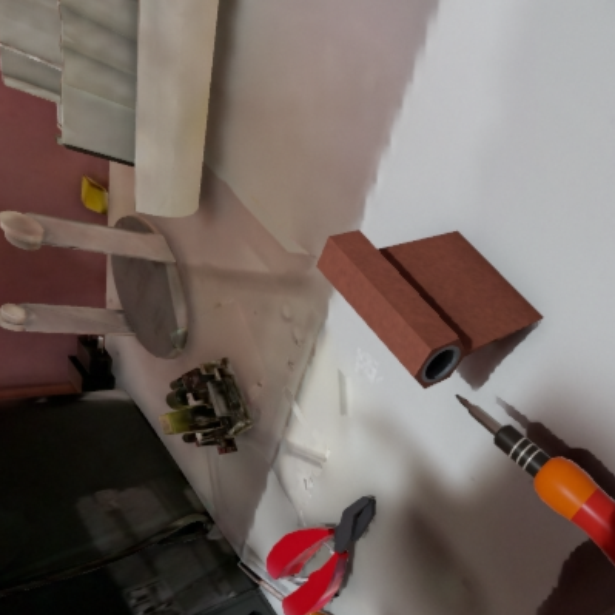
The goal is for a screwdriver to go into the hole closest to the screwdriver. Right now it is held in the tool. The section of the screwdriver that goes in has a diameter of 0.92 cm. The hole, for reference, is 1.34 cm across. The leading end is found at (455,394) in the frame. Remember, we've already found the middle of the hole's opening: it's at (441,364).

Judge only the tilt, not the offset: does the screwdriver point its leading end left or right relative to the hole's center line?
Left

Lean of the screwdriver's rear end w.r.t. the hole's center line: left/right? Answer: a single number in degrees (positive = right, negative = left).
8

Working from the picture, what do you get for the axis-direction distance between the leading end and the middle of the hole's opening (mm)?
7.2

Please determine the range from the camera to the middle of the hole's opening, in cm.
14.8 cm

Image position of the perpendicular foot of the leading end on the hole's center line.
(454,379)

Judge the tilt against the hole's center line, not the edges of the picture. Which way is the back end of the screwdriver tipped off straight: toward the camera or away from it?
The back end is tipped toward the camera.

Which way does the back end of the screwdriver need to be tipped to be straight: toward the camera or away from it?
The back end needs to be tipped away from the camera.

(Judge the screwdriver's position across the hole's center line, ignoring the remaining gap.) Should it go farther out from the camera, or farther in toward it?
Farther in toward the camera, 10.1 mm.

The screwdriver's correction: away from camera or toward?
Toward the camera.

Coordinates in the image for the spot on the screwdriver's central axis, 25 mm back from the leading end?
(506,438)

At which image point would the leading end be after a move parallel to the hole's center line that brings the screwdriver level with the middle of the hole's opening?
(443,381)

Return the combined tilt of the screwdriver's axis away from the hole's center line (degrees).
8
